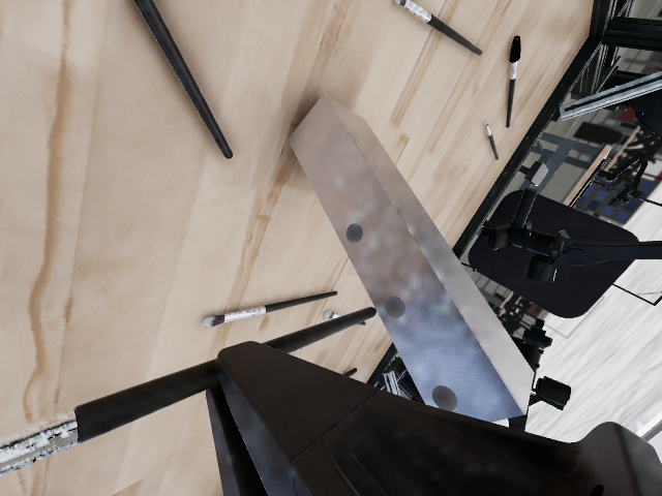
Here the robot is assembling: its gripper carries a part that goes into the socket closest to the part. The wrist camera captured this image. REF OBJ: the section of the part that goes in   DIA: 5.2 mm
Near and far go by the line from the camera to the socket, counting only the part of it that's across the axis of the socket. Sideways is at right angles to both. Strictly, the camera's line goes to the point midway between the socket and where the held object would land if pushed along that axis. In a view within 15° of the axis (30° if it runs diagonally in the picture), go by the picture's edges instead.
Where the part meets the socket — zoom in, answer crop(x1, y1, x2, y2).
crop(310, 270, 420, 380)
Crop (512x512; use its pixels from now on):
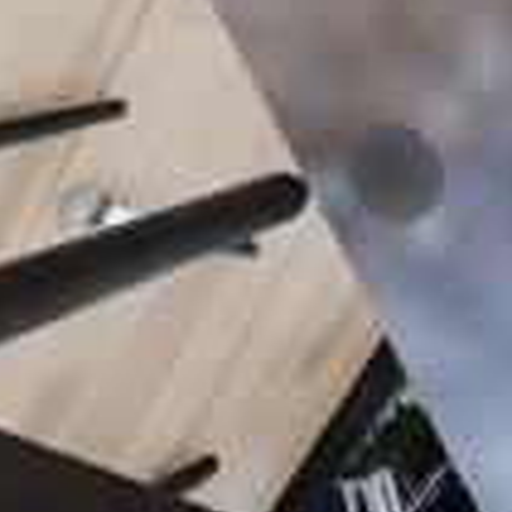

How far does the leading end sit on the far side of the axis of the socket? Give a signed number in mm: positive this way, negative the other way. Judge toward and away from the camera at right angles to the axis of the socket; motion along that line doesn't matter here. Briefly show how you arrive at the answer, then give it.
Leading end at (296, 190), socket at (394, 173)
Gap along the axis ≈ 3.0 mm
Pushed straight in, it lands at (311, 185)
Its miss has a component of 81.2 px further from the camera
Scale that way ≈ 8.74 px/mm
Offset = 81.2 / 8.74 = 9.3 mm
So: 9.3
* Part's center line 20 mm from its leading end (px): (182, 234)
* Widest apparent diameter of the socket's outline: 107 px
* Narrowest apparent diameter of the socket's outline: 91 px
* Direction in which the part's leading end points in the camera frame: [0.62, -0.02, 0.78]
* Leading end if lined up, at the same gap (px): (379, 178)
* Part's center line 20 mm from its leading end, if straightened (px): (181, 230)
